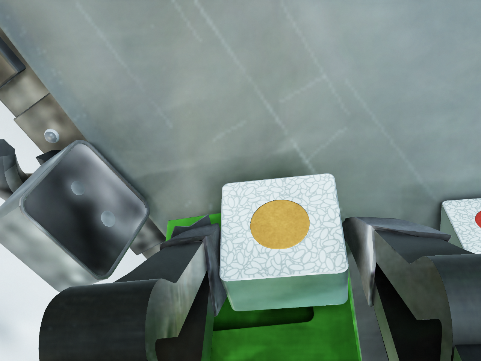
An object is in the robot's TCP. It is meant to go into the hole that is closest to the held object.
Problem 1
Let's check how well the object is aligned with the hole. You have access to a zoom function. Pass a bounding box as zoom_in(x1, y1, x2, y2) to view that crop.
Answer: zoom_in(150, 81, 430, 361)
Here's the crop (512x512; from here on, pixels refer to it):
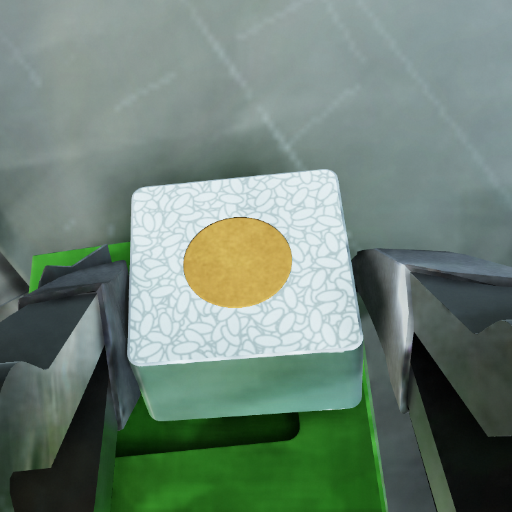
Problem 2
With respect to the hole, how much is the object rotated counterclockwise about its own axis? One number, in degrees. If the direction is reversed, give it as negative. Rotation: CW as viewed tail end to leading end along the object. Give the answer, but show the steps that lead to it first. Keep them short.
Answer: Across its leading end, its midline runs from (149, 332) to (349, 315)
Matched to the hole, that would run from (149, 331) to (349, 316)
So it's rolled about 0°
Answer: 0
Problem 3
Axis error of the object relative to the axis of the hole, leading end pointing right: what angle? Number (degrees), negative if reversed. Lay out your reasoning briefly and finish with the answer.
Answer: Leading end at (248, 324)
20 mm back along its center line: (238, 264)
If it were straight, that would be at (227, 266)
The difference has a component of 10.7 px right
At about 5.89 px/mm, that's 10.7 / 5.89 = 1.8 mm
Its tail end leans asin(1.8 / 20) = 5° that way, so its leading end points left
Answer: -5
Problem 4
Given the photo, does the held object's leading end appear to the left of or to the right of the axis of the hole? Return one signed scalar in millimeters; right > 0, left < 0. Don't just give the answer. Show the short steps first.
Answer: Leading end at (248, 324), hole at (191, 354)
Gap along the axis ≈ 4.2 mm
Pushed straight in, it lands at (252, 334)
Its miss has a component of 63.5 px right
Scale that way ≈ 5.25 px/mm
Offset = 63.5 / 5.25 = 12.1 mm
Answer: 12.1
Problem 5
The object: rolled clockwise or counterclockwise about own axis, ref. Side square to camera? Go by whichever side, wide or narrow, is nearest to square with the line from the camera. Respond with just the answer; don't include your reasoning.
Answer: Clockwise
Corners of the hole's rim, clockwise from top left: (100, 283), (283, 258), (301, 439), (90, 459)
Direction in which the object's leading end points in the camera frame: [0.15, 0.63, 0.76]
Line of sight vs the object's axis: 30 degrees
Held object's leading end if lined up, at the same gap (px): (186, 344)
